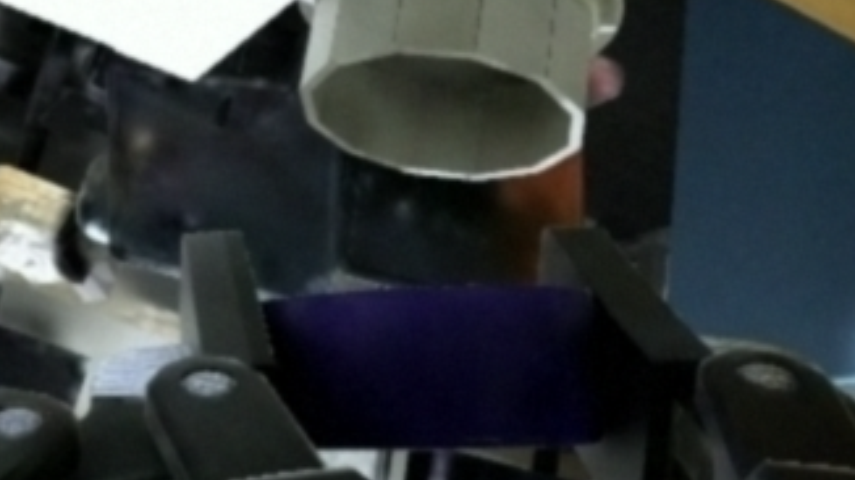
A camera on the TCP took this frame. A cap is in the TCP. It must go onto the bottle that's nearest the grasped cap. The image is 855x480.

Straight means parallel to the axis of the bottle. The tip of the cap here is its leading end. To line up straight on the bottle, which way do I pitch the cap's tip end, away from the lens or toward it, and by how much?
Away from the lens, 14°

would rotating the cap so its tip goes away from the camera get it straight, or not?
yes

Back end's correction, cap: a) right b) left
b

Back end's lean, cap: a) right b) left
a
